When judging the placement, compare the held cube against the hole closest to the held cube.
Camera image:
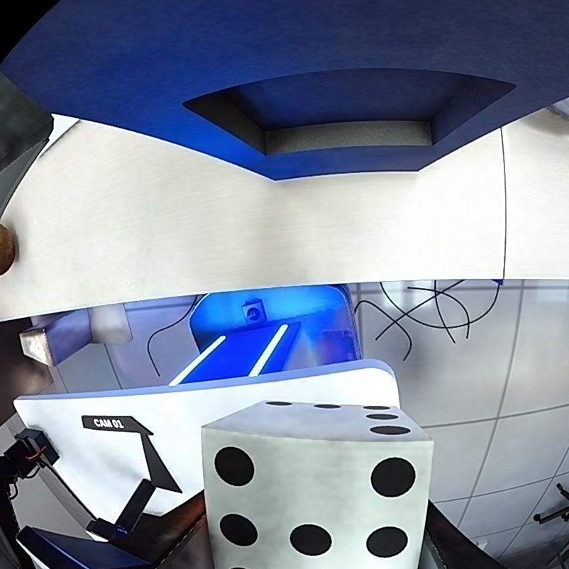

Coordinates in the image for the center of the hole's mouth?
[349, 121]
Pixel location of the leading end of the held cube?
[323, 415]
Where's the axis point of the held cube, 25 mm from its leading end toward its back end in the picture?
[321, 484]
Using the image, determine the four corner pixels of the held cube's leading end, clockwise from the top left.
[198, 424], [262, 398], [397, 404], [435, 438]
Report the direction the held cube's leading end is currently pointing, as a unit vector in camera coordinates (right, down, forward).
[0.03, -0.99, 0.13]
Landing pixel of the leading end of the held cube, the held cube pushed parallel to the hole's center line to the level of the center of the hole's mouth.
[293, 120]
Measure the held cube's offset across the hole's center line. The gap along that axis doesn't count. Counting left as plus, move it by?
-14.7 mm
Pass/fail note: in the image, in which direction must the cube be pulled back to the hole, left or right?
Right
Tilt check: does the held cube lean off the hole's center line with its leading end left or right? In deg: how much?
6 degrees right
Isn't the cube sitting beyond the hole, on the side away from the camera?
No
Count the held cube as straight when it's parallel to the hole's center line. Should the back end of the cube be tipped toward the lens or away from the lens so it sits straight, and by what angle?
Away from the lens, 28°
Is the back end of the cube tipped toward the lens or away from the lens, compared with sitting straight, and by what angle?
Toward the lens, 28°
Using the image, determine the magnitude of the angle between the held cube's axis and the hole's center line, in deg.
29
